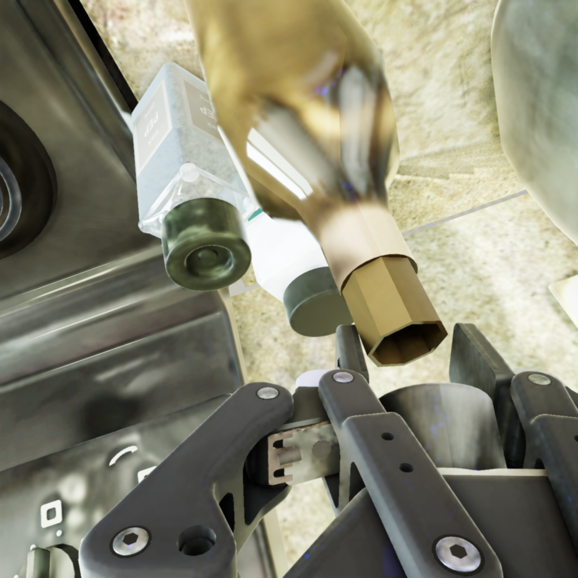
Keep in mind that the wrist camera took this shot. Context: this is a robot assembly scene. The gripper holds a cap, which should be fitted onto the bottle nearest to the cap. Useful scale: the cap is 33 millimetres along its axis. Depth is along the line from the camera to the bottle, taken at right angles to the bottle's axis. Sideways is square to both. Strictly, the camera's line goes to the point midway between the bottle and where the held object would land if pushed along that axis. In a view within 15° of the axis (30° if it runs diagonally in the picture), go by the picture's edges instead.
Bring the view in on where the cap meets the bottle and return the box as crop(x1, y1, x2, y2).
crop(240, 220, 510, 490)
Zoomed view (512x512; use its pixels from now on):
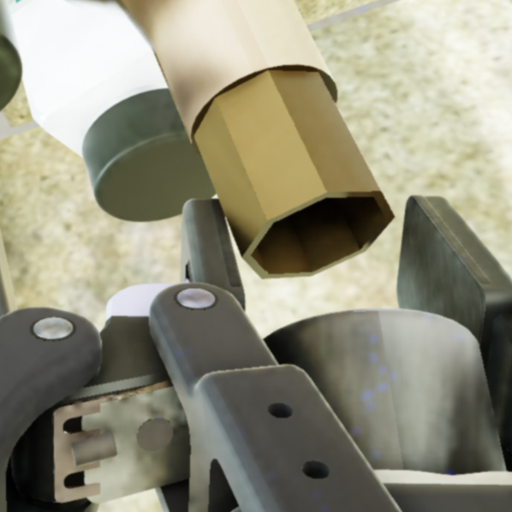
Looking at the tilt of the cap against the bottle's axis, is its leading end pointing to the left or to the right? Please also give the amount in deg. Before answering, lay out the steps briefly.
Leading end at (360, 348)
10 mm back along its center line: (370, 420)
If it were straight, that would be at (390, 415)
The difference has a component of 20.1 px to the left
At about 7.58 px/mm, that's 20.1 / 7.58 = 2.7 mm
Its tail end leans asin(2.7 / 10) = 16° that way, so its leading end points to the right
=> Right, 16 deg
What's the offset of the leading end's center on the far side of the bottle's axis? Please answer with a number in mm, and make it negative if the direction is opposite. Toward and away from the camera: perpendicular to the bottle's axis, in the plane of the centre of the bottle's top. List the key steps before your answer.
Leading end at (360, 348), bottle at (319, 237)
Gap along the axis ≈ 22.1 mm
Pushed straight on, it lands at (302, 220)
Its miss has a component of 22.3 px nearer to the camera
Scale that way ≈ 3.0 px/mm
Offset = 22.3 / 3.0 = 7.4 mm
=> -7.4
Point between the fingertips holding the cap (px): (308, 244)
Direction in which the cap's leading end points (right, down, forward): [0.02, -0.83, 0.56]
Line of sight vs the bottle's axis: 63 deg
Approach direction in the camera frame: [-0.24, -0.76, 0.61]
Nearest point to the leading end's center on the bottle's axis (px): (376, 362)
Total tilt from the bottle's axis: 15 deg
